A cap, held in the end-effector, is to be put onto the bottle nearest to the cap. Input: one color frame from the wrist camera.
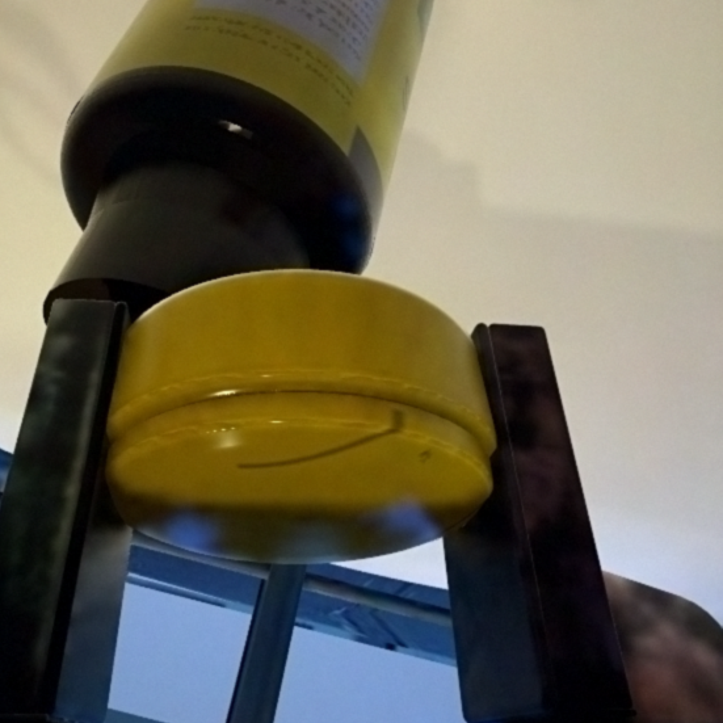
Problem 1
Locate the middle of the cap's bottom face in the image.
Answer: (297, 384)

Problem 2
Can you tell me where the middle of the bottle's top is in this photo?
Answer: (156, 356)

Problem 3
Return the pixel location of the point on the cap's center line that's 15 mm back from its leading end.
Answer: (297, 513)

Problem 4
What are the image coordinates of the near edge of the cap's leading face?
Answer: (356, 274)

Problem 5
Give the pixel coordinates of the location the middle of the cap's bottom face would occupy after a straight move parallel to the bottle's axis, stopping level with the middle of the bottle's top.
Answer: (309, 343)

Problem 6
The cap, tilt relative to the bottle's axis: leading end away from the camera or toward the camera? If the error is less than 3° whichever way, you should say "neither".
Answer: Away

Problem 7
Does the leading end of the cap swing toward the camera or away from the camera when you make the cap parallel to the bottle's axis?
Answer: Toward

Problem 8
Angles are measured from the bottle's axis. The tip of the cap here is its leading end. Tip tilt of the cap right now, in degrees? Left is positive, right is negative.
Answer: +13°

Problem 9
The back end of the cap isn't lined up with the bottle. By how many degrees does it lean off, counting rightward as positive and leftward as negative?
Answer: +13°

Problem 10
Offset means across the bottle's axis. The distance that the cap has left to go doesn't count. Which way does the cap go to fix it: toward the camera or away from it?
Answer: Away from the camera, 15.9 mm.

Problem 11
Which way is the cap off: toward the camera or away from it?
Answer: Toward the camera, 15.9 mm.
